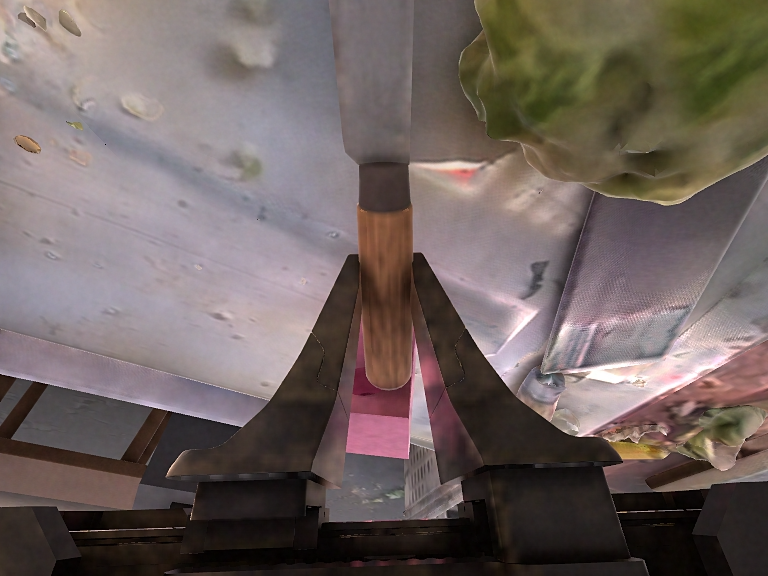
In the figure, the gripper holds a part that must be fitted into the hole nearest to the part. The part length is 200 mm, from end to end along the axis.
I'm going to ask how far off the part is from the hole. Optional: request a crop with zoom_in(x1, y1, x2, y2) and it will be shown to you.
zoom_in(310, 250, 480, 420)
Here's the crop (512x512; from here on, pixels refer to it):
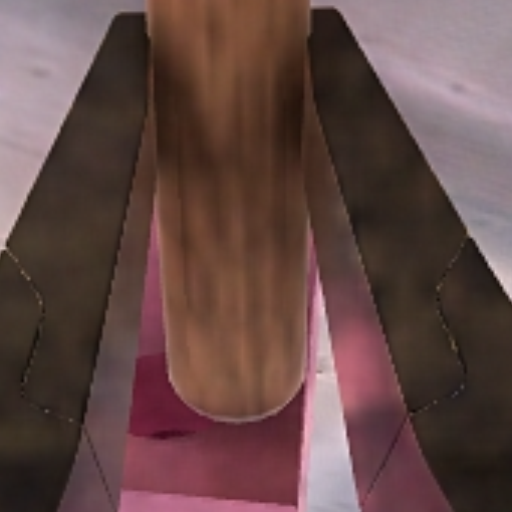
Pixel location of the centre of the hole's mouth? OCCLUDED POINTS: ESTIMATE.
[165, 394]
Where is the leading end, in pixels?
[237, 388]
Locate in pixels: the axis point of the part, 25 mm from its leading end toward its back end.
[234, 294]
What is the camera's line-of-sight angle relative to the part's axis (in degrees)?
32
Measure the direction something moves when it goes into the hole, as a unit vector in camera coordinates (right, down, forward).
[0.04, 0.77, 0.64]
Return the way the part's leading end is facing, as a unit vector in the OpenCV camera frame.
[0.02, 0.72, 0.70]
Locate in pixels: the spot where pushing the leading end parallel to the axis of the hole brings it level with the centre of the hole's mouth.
[237, 397]
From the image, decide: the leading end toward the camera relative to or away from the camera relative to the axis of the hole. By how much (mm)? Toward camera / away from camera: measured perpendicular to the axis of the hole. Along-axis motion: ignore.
2 mm toward
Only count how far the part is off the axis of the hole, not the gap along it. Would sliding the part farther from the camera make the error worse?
No
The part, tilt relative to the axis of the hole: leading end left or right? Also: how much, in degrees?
1° left
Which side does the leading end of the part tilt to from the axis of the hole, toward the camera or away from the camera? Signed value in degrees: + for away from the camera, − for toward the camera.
+5
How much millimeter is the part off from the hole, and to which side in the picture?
12 mm to the right
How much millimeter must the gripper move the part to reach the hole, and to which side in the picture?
12 mm to the left
